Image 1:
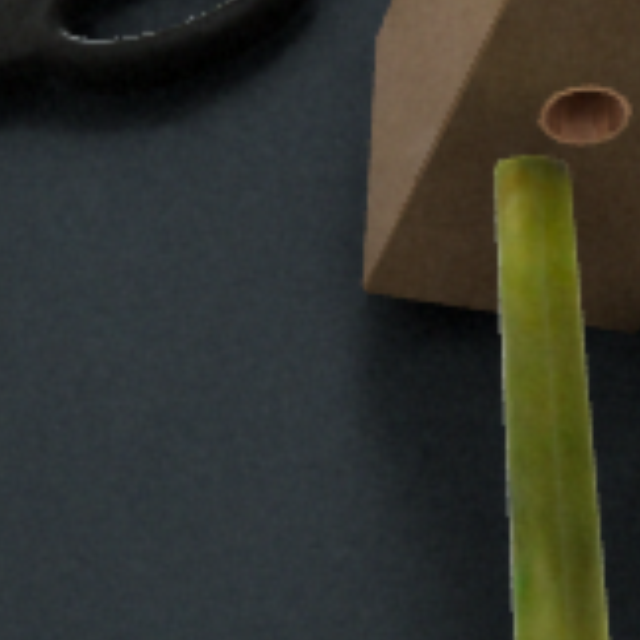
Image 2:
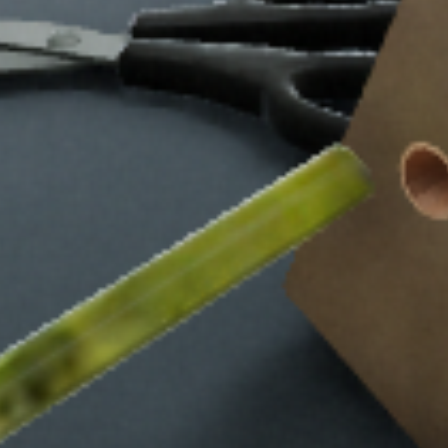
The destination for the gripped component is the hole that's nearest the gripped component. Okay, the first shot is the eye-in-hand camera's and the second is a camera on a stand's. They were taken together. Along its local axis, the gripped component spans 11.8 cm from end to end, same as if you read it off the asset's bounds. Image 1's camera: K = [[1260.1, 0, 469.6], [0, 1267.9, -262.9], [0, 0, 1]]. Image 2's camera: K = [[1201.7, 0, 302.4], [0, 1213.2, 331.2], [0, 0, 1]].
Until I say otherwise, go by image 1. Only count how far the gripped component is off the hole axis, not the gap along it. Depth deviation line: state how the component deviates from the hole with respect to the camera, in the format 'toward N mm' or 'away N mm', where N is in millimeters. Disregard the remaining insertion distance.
toward 2.0 mm
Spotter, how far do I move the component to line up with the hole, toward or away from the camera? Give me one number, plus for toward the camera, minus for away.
-2.0 mm
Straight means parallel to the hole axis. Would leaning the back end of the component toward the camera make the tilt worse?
No
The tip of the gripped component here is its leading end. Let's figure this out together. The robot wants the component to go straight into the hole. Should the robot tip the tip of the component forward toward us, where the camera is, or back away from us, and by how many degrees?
Back away from us, 7 degrees.
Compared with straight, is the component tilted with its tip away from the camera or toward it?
It's tilted with its tip toward the camera.
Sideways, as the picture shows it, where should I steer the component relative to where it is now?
Further right
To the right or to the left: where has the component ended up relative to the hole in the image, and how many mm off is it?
To the left, 5.9 mm
